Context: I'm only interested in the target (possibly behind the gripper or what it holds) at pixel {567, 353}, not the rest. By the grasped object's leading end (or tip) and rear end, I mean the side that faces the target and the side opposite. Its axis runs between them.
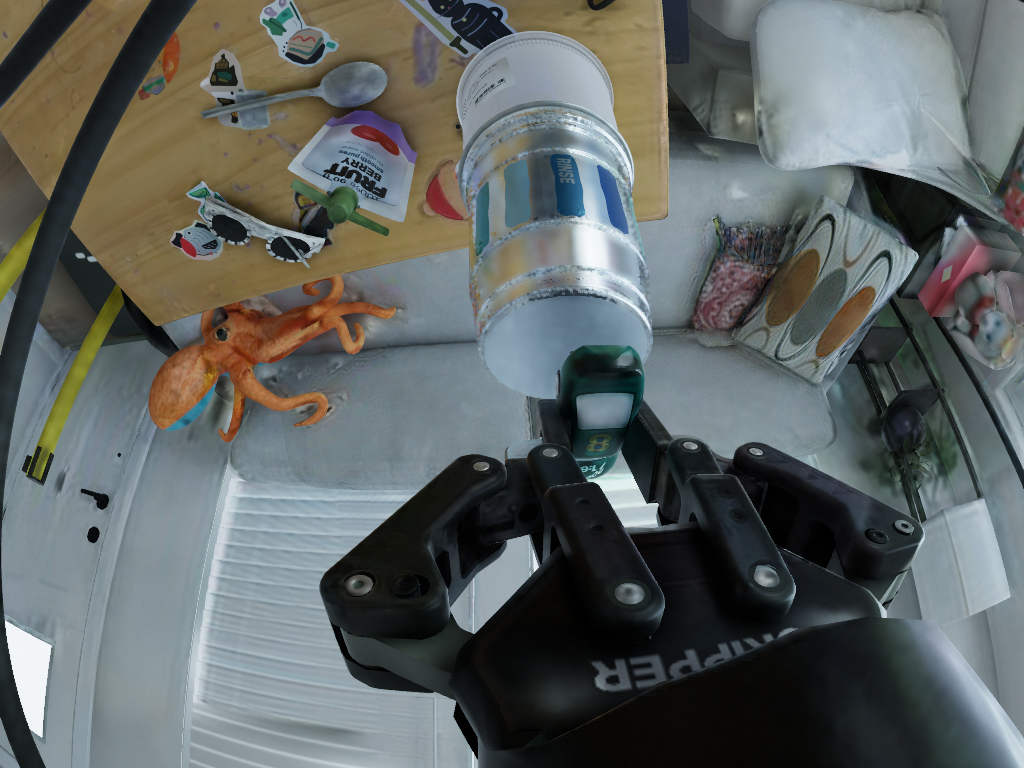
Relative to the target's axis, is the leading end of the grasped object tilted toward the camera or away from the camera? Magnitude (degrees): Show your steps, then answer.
If it were straight, the grasped object would be seen about 58° from end-on
It's seen about 57° from end-on
Its rear end leans 58 - 57 = 1° toward the camera, so its leading end points away from the camera
So: Away, 1 deg

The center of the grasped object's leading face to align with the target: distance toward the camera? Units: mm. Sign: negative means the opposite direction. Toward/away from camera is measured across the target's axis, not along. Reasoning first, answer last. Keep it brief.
Leading end at x=587, y=407, target at x=567, y=353
Gap along the axis ≈ 19.5 mm
Pushed straight on, it lands at x=582, y=365
Its miss has a component of 12.8 px away from the camera
Scale that way ≈ 1.62 px/mm
Offset = 12.8 / 1.62 = 7.9 mm
So: +7.9

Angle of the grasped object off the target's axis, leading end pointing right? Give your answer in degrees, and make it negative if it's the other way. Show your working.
Leading end at x=587, y=407
10 mm back along its center line: x=591, y=431
If it were straight, that would be at x=590, y=432
The difference has a component of 0.8 px right
At about 2.84 px/mm, that's 0.8 / 2.84 = 0.3 mm
Its rear end leans asin(0.3 / 10) = 2° that way, so its leading end points left
So: -2

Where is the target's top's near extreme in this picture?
x=558, y=291

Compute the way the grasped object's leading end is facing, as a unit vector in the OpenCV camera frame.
[-0.04, -0.80, 0.59]
